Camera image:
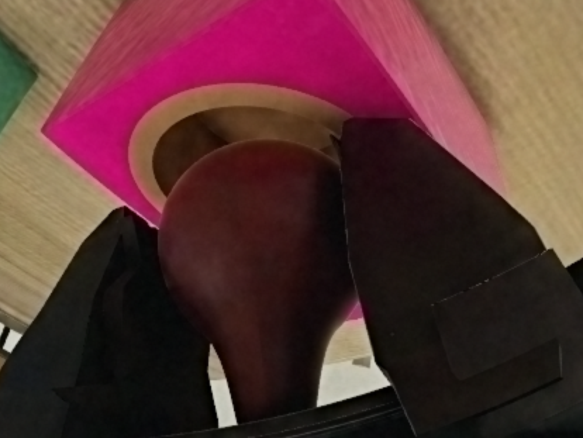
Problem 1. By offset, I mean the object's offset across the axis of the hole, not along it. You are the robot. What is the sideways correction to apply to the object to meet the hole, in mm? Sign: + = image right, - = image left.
-1.5 mm

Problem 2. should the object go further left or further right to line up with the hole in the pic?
further left

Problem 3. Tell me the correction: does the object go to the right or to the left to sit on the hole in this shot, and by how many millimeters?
To the left, 1.5 millimeters

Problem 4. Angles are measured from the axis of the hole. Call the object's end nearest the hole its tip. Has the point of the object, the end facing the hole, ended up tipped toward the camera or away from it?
Away from it

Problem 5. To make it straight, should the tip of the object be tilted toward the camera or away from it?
The tip should be tilted 12° toward the camera.

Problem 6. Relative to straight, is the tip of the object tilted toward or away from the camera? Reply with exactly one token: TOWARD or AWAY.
AWAY

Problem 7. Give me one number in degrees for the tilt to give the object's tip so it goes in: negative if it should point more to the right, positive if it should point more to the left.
-8°

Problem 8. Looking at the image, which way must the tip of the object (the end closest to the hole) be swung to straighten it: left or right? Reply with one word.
right

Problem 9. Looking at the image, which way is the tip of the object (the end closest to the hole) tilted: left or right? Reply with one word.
left

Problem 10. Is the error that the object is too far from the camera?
No
